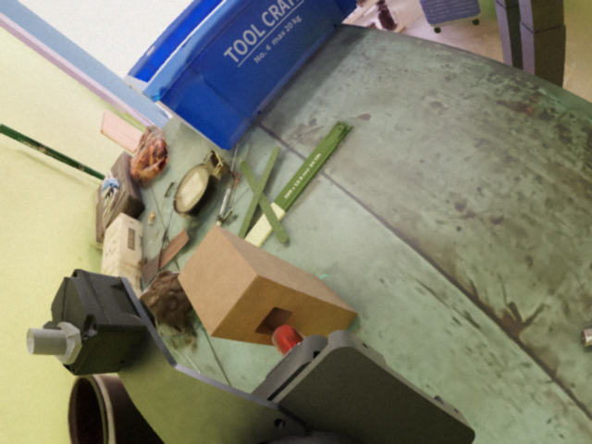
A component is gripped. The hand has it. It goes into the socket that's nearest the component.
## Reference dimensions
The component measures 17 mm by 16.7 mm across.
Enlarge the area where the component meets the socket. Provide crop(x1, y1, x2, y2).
crop(230, 280, 330, 380)
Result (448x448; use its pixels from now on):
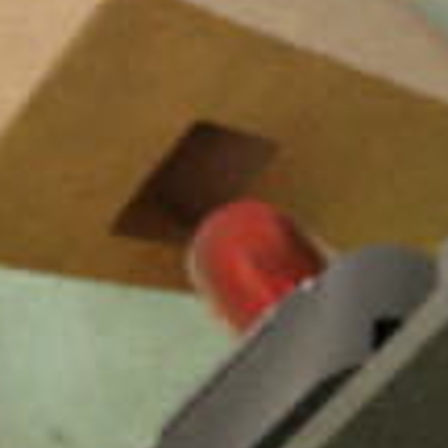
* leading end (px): (225, 225)
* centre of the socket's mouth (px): (196, 187)
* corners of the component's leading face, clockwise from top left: (179, 239), (229, 193), (268, 212), (222, 255)
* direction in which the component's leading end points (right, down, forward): [-0.63, -0.55, 0.55]
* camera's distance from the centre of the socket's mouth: 20.3 cm
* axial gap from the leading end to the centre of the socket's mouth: 4 mm
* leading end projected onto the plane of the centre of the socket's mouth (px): (208, 206)

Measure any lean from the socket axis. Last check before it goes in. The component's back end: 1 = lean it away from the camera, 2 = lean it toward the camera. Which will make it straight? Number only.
2

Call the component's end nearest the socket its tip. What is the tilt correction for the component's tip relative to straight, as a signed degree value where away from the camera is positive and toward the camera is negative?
+9°

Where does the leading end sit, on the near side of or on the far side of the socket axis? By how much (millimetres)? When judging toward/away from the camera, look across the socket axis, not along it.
6 mm to the far side

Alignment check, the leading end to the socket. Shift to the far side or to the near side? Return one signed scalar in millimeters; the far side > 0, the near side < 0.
-6

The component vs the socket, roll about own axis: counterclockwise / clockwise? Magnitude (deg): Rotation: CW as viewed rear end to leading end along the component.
12° clockwise

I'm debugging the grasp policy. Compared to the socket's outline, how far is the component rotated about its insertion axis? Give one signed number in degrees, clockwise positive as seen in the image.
12°

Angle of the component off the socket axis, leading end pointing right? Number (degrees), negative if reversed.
-1

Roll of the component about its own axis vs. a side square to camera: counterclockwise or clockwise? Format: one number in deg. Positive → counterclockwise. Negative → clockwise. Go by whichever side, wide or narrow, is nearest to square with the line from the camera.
10
